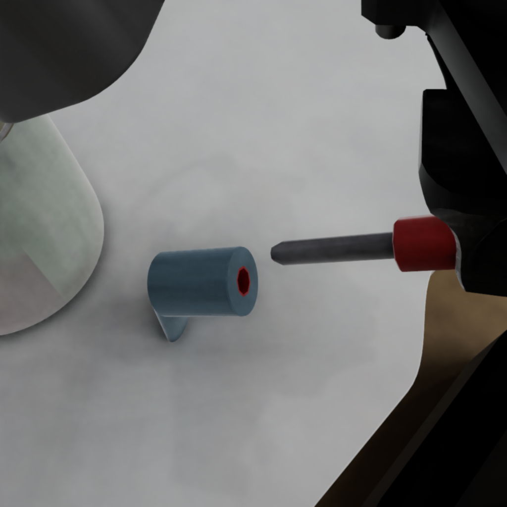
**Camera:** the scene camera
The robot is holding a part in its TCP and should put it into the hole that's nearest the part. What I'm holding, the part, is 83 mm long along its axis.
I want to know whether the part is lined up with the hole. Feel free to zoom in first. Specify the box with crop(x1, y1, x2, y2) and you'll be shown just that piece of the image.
crop(170, 160, 350, 340)
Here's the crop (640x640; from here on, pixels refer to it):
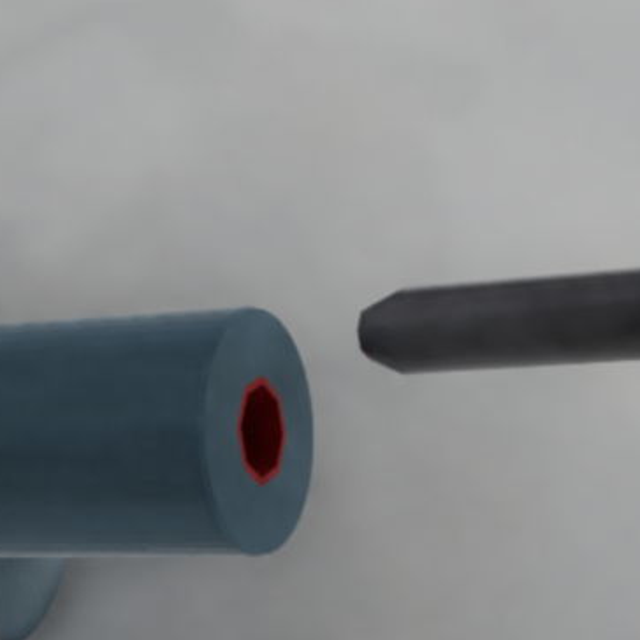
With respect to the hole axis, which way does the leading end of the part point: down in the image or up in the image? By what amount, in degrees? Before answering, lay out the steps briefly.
Leading end at (367, 333)
20 mm back along its center line: (558, 319)
If it were straight, that would be at (561, 322)
The difference has a component of 2.9 px up in the image
At about 10.6 px/mm, that's 2.9 / 10.6 = 0.3 mm
Its rear end leans asin(0.3 / 20) = 1° that way, so its leading end points down in the image
=> Down, 1°
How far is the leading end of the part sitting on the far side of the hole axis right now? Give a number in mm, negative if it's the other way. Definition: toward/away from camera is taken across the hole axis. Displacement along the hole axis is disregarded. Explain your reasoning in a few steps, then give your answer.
Leading end at (367, 333), hole at (262, 430)
Gap along the axis ≈ 11.4 mm
Pushed straight in, it lands at (263, 339)
Its miss has a component of 5.7 px away from the camera
Scale that way ≈ 4.35 px/mm
Offset = 5.7 / 4.35 = 1.3 mm
=> 1.3
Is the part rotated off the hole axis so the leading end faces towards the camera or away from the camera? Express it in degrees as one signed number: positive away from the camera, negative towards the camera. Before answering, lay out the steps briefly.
Leading end at (367, 333)
20 mm back along its center line: (558, 319)
If it were straight, that would be at (561, 322)
The difference has a component of 2.8 px towards the camera
At about 3.12 px/mm, that's 2.8 / 3.12 = 0.9 mm
Its rear end leans asin(0.9 / 20) = 3° that way, so its leading end points away from the camera
=> 3
